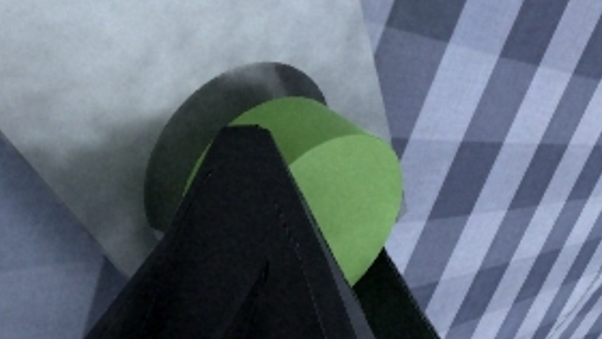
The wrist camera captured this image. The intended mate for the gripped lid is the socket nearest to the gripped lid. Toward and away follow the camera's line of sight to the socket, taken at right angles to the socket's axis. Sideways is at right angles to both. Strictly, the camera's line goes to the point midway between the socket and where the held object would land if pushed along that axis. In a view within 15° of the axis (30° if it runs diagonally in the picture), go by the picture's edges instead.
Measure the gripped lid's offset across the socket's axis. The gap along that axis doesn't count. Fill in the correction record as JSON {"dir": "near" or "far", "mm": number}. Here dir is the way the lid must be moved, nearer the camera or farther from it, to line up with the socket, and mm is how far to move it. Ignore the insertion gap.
{"dir": "near", "mm": 7.4}
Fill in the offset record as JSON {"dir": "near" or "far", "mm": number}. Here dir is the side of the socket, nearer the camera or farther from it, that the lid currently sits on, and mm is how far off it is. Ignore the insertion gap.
{"dir": "far", "mm": 7.4}
